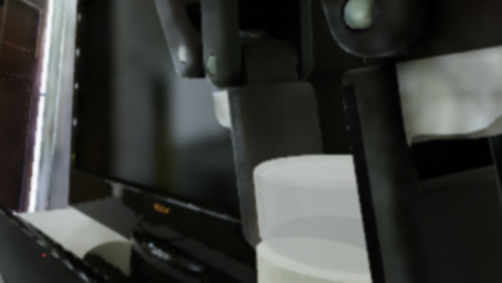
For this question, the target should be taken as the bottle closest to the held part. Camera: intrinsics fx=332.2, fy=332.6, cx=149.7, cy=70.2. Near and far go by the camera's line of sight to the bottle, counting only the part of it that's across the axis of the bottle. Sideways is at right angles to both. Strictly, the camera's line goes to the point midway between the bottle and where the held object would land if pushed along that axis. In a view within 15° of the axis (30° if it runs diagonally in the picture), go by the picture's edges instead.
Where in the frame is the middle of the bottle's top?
(320, 255)
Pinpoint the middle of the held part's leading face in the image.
(339, 237)
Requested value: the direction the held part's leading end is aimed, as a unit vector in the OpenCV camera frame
[0.09, 0.99, -0.12]
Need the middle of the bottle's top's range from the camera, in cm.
8.1 cm
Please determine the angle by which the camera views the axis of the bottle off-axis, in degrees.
73.8
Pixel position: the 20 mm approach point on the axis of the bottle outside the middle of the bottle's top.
(313, 149)
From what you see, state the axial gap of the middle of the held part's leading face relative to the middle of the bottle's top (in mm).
4
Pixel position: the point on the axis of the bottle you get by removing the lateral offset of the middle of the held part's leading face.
(319, 233)
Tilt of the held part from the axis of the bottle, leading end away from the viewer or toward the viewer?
away
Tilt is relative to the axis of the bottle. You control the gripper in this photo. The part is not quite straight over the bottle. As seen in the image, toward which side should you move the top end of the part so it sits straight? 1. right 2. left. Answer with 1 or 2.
1
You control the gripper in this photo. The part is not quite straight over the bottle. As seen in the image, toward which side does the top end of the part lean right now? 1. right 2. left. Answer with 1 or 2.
2
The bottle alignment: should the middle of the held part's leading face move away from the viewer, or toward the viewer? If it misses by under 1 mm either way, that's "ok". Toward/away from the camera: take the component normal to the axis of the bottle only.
ok
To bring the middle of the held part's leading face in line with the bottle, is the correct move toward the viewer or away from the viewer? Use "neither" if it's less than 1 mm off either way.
neither
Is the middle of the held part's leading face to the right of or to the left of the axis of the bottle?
right
